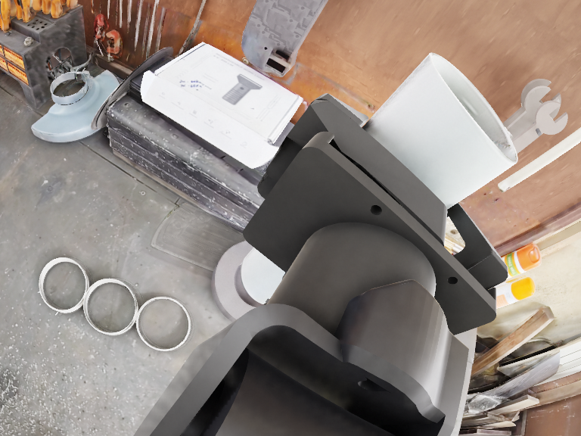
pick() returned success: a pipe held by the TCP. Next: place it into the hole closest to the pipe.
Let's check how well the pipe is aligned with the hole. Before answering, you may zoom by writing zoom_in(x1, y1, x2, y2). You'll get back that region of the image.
zoom_in(200, 220, 320, 340)
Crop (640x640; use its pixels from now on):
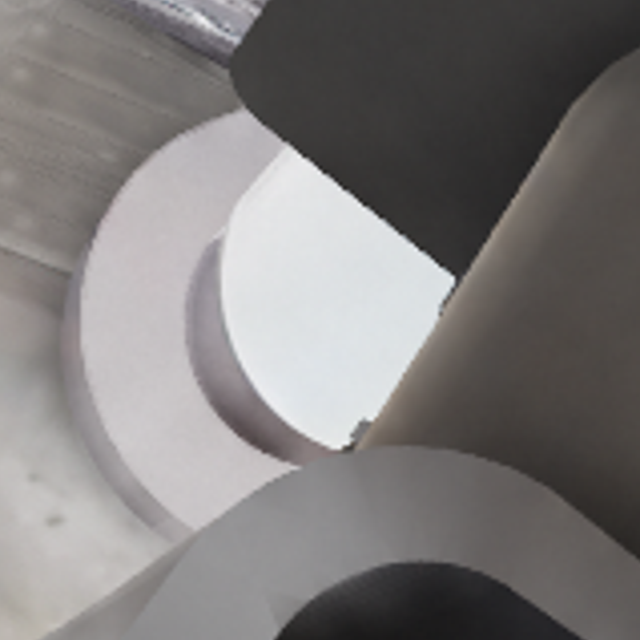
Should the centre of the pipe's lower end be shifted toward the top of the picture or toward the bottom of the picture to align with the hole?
up
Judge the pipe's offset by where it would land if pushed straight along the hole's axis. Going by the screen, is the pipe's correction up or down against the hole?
The correction is up on the screen.
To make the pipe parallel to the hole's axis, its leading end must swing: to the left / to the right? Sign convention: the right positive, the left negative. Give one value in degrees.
1
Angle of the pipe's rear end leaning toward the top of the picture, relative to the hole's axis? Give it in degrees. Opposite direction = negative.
2
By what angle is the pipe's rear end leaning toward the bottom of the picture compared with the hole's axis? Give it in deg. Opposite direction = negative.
-2
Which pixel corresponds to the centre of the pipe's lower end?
(365, 298)
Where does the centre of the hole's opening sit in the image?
(317, 330)
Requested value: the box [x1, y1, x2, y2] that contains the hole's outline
[183, 197, 444, 469]
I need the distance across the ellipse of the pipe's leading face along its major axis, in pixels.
319 px
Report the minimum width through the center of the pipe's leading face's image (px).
280 px
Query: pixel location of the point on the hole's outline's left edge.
(182, 312)
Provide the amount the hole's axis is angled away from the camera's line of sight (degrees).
23°
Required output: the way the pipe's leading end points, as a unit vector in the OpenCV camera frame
[-0.43, 0.45, 0.79]
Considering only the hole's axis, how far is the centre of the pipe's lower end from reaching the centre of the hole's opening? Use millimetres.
Can't tell exactly from this far: probably 53 to 97 mm. A closer look would settle it.
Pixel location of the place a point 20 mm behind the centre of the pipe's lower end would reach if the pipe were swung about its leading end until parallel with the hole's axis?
(396, 276)
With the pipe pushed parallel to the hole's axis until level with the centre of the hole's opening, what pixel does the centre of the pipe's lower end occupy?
(286, 355)
